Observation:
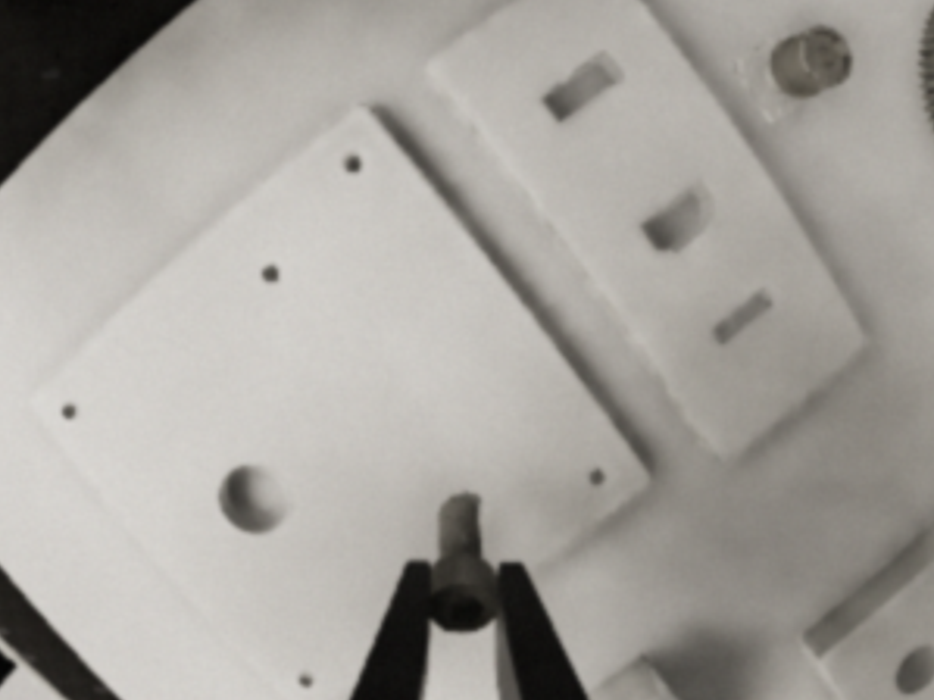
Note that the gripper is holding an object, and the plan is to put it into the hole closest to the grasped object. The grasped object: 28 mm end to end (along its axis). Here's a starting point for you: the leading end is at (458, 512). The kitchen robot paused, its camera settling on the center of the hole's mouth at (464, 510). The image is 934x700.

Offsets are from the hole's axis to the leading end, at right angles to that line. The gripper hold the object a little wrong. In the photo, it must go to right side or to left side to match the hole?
Right side
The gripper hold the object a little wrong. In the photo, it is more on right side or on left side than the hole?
Left side
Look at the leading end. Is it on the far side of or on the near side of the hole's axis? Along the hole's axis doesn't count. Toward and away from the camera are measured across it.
Near side
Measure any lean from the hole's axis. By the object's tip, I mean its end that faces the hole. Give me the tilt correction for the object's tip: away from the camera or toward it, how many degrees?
Away from the camera, 16°
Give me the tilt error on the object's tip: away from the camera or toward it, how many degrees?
Toward the camera, 16°
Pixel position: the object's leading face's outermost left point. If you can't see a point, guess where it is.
(438, 513)
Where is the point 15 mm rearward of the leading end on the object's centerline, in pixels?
(460, 560)
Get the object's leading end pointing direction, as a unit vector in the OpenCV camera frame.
[-0.01, -0.45, 0.89]
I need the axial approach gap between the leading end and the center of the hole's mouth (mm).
20.1
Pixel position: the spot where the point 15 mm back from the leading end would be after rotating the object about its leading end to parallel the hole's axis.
(460, 540)
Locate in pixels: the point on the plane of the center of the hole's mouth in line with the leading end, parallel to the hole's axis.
(455, 481)
